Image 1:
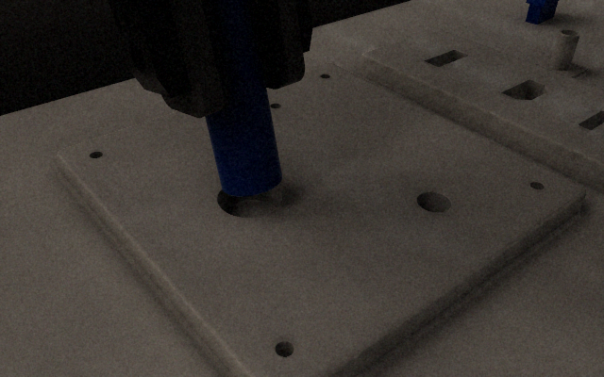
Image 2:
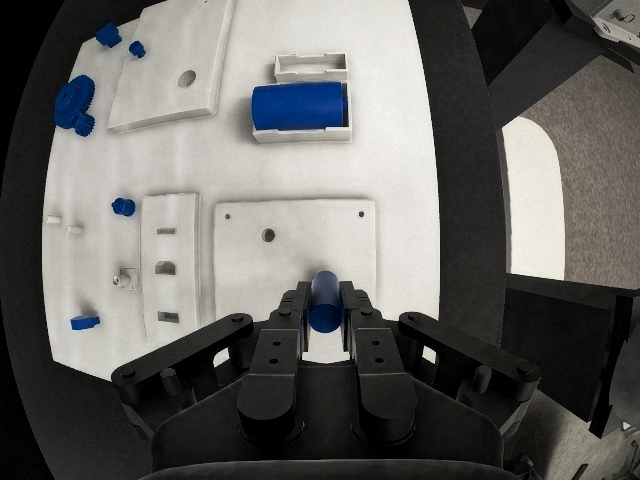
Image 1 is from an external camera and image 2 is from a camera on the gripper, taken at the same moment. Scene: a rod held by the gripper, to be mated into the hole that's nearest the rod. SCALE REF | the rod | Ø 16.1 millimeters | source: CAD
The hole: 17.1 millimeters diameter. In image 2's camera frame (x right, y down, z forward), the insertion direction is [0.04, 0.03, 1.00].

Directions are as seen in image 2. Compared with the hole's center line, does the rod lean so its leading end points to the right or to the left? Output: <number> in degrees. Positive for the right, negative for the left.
-1
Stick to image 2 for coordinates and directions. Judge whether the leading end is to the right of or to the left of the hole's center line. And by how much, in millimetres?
right, 0.2 mm
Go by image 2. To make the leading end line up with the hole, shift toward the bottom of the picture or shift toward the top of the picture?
down
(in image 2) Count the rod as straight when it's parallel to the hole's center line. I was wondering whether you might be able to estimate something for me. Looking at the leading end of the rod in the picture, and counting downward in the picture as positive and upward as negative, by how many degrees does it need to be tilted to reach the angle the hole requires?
+14°
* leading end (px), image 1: [252, 183]
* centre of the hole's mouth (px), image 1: [249, 197]
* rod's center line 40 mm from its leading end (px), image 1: [220, 29]
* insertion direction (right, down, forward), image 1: [-0.02, 0.81, 0.59]
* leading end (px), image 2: [325, 282]
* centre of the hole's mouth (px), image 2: [325, 284]
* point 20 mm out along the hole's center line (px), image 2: [324, 288]
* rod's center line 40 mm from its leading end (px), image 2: [325, 310]
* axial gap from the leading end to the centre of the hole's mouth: 5.7 mm
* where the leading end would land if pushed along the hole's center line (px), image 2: [325, 281]
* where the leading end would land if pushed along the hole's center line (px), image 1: [253, 200]
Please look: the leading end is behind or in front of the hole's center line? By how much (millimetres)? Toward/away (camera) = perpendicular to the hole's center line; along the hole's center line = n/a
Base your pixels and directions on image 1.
in front, 1.6 mm
